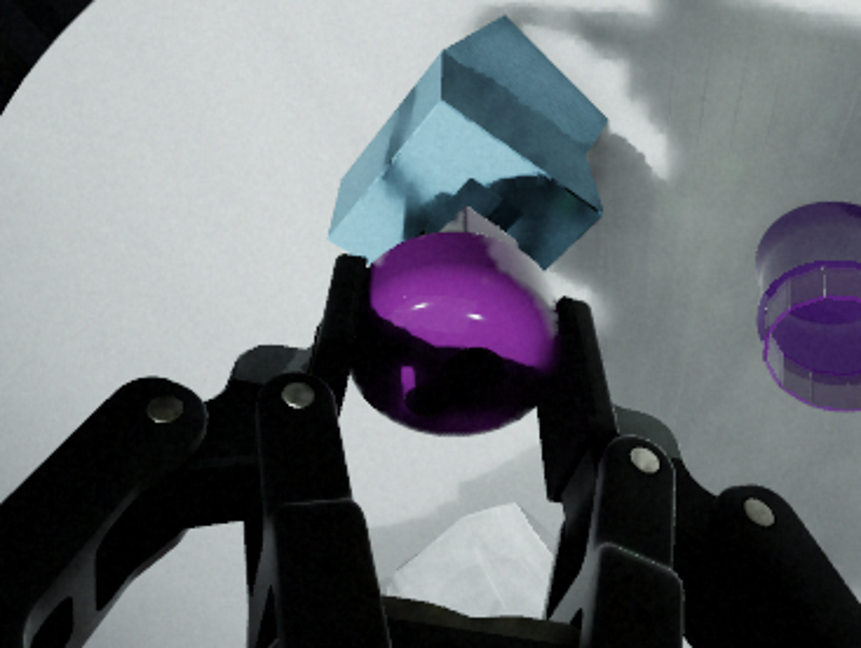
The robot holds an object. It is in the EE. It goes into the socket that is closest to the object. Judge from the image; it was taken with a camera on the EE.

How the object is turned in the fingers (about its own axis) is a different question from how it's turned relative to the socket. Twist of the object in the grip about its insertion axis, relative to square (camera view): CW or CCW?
CW
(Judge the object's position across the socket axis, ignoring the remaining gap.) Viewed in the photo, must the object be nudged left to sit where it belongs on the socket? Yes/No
No
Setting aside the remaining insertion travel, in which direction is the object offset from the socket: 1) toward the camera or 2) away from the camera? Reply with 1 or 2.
1
